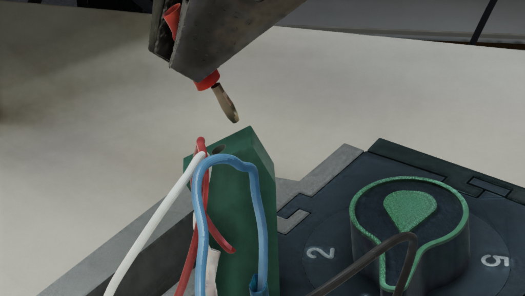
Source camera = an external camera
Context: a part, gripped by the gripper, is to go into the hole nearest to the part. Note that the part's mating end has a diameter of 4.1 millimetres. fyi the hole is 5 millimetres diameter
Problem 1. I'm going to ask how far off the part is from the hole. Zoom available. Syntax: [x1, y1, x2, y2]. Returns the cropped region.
[180, 60, 300, 180]
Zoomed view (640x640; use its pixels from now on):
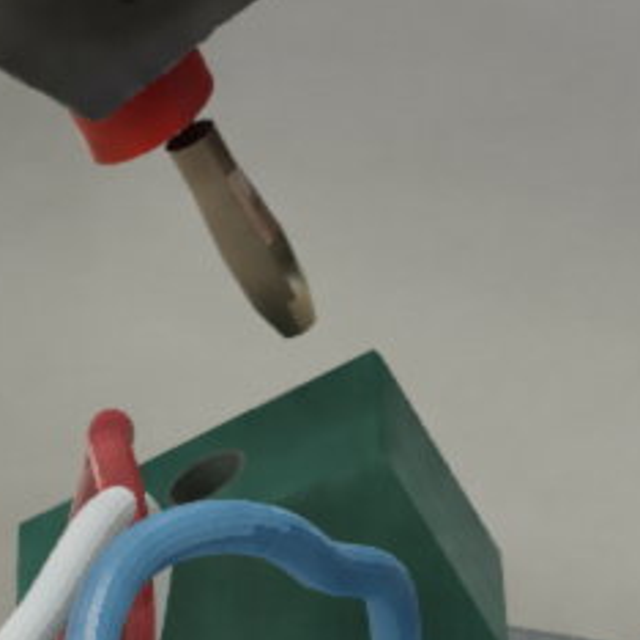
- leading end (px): (299, 327)
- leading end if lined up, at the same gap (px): (169, 421)
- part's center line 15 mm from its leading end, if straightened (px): (181, 134)
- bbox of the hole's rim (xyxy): [169, 452, 240, 504]
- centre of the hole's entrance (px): (205, 478)
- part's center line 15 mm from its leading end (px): (190, 127)
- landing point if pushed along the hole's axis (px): (333, 384)
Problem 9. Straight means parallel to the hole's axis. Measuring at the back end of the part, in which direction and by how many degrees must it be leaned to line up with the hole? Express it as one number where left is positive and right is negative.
+3°
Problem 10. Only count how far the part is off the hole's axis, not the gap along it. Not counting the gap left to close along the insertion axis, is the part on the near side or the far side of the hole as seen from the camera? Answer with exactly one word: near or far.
far
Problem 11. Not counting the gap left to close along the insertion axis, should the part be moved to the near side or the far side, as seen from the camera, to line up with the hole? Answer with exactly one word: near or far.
near
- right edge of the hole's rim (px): (240, 456)
